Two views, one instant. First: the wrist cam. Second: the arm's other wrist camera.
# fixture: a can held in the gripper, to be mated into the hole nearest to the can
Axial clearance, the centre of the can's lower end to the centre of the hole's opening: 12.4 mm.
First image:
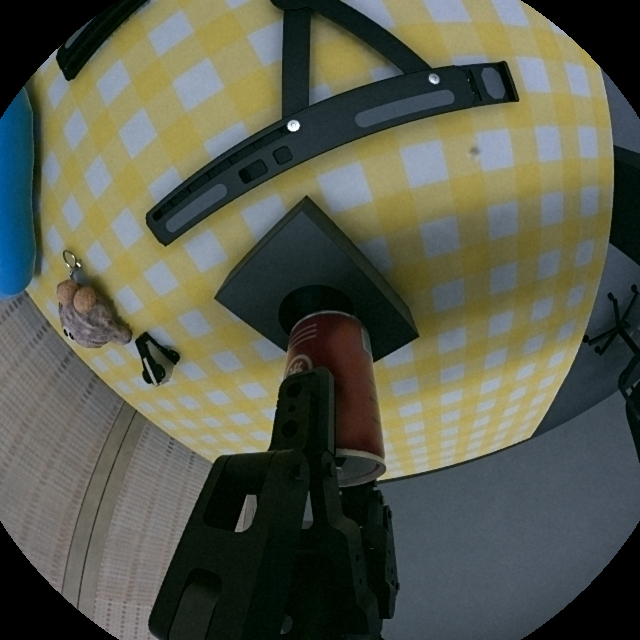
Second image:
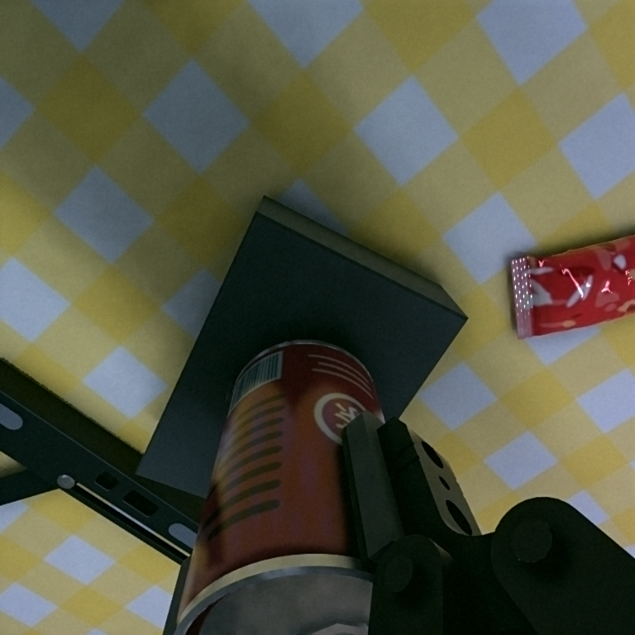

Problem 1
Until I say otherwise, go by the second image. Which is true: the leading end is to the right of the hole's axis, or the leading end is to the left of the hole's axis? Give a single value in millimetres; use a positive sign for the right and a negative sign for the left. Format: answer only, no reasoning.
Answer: 4.4

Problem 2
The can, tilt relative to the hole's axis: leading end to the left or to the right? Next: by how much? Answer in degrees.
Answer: 0 degrees

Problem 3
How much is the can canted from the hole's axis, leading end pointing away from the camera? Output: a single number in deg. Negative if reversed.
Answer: 0

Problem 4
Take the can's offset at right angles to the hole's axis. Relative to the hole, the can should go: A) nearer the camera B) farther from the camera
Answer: B

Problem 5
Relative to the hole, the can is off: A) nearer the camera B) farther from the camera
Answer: A

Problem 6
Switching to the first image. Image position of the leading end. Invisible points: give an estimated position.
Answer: (329, 340)

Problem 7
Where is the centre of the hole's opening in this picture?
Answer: (317, 318)

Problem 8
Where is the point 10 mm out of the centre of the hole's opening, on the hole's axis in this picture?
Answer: (316, 328)

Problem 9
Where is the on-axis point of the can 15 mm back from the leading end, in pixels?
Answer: (329, 357)

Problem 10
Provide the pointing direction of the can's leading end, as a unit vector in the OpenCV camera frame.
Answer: [0.03, -0.64, 0.77]

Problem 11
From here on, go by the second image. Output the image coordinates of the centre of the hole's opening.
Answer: (292, 407)

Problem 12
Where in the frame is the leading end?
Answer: (304, 402)

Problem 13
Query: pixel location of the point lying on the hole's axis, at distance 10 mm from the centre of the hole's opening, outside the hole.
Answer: (292, 422)

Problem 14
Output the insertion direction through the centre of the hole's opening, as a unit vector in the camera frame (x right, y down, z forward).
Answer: [-0.03, -0.39, 0.92]

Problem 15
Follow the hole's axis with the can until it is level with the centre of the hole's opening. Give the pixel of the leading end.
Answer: (304, 383)

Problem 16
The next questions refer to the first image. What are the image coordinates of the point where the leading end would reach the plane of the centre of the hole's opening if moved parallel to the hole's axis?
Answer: (329, 327)

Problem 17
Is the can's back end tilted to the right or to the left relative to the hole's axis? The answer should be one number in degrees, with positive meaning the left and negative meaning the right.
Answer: 0

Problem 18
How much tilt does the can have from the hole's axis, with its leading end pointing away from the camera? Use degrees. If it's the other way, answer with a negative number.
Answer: 0
